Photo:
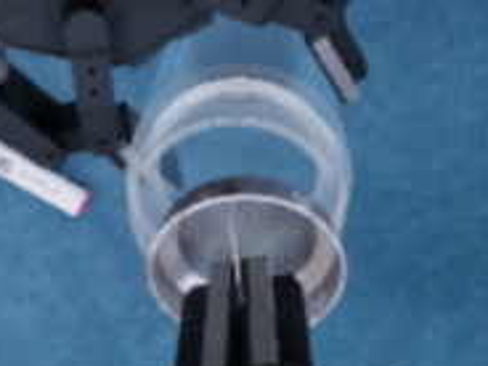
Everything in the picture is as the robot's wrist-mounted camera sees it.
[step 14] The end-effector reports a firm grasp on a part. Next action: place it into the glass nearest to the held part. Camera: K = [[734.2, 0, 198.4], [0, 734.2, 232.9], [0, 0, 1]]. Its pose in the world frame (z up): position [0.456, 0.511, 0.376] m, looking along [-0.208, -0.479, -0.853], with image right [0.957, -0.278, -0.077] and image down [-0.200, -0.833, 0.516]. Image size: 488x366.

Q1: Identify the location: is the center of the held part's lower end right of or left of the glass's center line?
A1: Right
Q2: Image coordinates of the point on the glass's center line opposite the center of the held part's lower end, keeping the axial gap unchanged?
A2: (233, 239)
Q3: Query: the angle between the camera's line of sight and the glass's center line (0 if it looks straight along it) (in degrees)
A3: 30
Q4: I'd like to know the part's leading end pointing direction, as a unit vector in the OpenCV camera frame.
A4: [0.06, -0.63, 0.78]
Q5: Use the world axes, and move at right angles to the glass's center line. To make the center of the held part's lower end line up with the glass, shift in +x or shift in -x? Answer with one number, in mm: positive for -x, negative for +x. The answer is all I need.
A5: 3.2
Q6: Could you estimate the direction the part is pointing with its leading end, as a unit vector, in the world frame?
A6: [0.02, 0.13, -0.99]
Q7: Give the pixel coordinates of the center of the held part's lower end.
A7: (246, 239)
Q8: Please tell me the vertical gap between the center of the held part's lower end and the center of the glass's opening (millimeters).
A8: 12.4
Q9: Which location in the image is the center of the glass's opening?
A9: (235, 216)
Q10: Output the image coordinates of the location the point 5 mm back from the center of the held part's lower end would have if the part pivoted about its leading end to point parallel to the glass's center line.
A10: (245, 249)
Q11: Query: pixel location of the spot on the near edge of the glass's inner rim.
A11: (240, 125)
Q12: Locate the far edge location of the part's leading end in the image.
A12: (242, 296)
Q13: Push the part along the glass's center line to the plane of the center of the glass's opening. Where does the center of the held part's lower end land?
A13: (247, 217)
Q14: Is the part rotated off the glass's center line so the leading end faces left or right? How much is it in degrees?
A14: 1° left
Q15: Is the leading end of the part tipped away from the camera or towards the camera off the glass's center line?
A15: Towards
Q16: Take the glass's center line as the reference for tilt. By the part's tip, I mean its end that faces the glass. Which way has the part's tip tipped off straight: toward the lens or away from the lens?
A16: Toward the lens, by 8°.
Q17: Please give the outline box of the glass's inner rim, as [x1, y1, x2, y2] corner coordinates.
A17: [139, 128, 333, 294]
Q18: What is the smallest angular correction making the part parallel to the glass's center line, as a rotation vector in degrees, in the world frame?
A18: [-8, 1, 0]
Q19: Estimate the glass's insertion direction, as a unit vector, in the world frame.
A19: [0.00, 0.00, -1.00]
